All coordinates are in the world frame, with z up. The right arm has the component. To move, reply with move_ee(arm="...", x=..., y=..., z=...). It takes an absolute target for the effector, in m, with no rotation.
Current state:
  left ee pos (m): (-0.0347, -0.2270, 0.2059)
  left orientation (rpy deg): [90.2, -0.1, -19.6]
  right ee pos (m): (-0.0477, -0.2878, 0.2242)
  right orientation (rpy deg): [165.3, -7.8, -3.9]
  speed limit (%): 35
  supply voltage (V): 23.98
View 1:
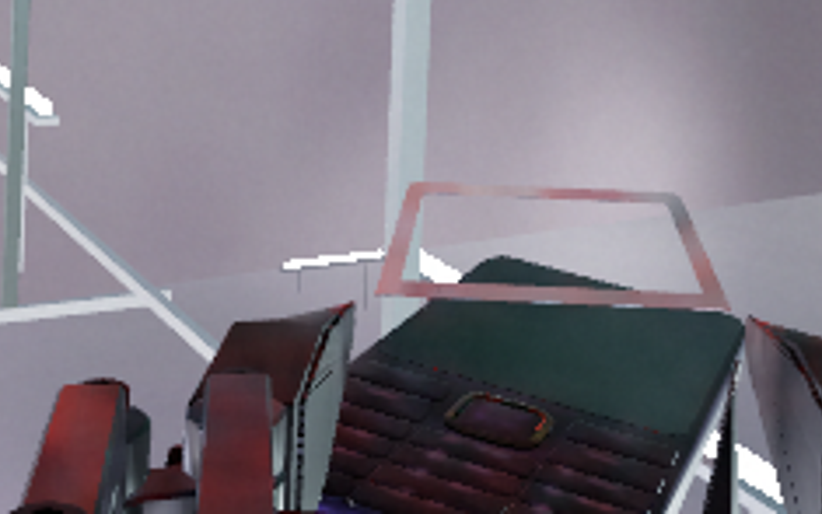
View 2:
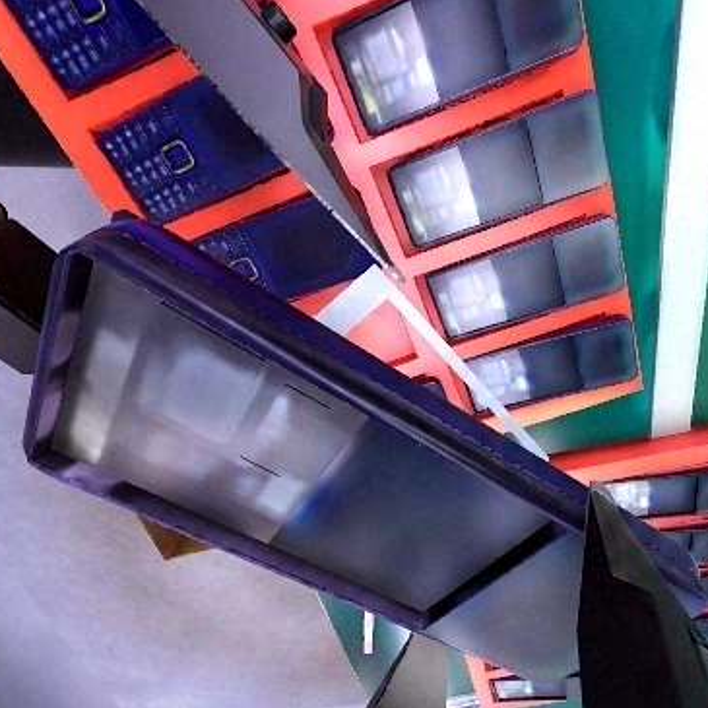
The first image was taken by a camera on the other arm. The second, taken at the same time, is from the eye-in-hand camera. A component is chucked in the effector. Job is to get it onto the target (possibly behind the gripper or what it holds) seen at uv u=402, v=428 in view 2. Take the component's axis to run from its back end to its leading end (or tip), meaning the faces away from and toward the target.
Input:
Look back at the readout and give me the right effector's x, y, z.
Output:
(-0.0477, -0.2878, 0.2242)
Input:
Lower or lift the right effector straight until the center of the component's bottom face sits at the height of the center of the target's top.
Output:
move_ee(arm="right", x=-0.0477, y=-0.2878, z=0.2031)
